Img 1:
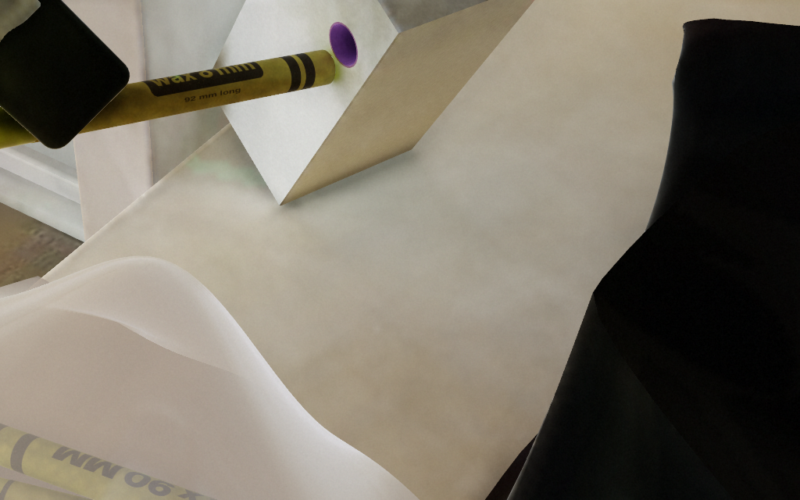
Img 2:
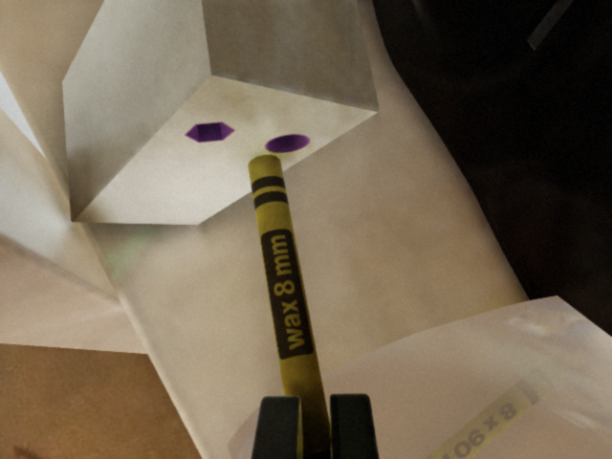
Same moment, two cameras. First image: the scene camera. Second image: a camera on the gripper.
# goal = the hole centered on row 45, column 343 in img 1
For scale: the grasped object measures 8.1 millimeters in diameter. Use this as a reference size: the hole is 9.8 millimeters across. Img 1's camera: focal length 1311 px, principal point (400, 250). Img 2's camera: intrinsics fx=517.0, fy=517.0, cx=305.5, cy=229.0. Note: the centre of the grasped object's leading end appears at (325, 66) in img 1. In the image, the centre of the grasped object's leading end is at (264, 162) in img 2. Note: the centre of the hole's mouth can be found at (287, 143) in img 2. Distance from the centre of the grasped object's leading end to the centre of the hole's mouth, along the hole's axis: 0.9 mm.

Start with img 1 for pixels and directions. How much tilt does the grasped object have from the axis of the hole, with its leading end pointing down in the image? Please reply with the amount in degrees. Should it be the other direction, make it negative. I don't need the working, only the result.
+8
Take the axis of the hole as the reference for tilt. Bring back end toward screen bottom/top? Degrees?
Toward screen bottom, 8°
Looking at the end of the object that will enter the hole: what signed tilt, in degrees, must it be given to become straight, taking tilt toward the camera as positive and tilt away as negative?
6°
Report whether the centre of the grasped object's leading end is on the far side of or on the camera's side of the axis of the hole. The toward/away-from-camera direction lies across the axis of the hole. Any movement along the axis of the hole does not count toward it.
Far side
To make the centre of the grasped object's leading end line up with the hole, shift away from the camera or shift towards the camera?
Towards
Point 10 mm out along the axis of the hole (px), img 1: (307, 58)
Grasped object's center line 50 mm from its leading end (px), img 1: (134, 102)
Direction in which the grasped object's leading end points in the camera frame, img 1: [0.75, -0.23, 0.61]
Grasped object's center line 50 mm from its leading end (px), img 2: (299, 369)
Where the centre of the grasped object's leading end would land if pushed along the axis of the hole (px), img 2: (263, 159)
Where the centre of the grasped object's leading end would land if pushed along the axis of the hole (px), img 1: (328, 65)
